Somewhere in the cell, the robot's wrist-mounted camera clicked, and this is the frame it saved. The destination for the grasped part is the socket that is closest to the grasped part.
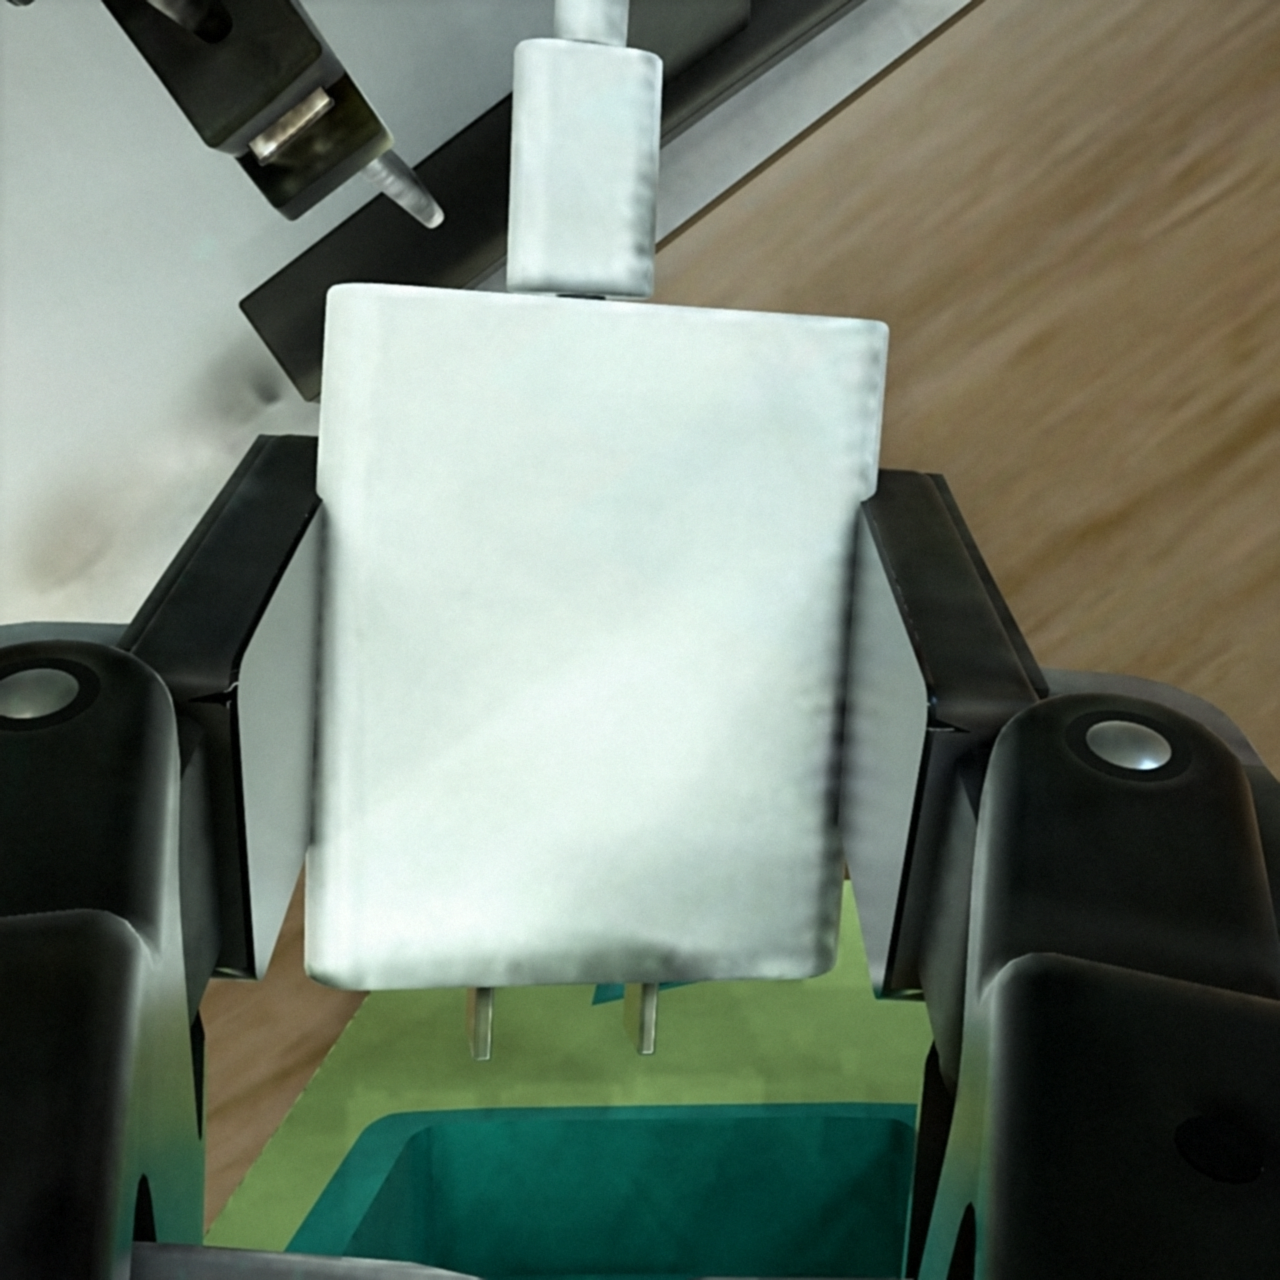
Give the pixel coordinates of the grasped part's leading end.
(559, 1044)
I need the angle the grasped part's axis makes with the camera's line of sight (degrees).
67°
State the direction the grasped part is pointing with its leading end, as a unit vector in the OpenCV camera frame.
[-0.05, 0.99, 0.13]
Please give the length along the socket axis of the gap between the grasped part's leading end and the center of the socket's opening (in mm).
10.5 mm
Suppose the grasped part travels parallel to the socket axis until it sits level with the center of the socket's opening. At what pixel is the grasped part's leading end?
(565, 1172)
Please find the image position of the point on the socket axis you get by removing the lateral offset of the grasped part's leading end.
(643, 1060)
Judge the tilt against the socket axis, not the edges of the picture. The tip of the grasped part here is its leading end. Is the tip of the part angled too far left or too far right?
Too far left
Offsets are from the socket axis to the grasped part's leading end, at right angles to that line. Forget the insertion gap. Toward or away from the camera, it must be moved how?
Toward the camera
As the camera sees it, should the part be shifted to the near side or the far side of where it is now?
the near side
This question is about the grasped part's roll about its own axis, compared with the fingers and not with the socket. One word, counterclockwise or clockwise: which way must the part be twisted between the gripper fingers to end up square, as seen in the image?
clockwise
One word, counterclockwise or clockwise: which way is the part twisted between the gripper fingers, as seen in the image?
counterclockwise
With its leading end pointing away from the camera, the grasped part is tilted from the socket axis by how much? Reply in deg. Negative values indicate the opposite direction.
+1
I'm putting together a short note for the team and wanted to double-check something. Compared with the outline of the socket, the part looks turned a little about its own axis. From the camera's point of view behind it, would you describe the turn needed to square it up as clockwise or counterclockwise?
Clockwise
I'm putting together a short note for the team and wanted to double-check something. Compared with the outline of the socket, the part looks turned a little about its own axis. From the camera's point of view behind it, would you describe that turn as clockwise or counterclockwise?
Counterclockwise
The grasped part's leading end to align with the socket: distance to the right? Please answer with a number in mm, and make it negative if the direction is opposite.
+6.4
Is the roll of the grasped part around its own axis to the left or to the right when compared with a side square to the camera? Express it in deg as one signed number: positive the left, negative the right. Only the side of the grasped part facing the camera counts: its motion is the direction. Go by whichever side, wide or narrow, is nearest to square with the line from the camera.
-11
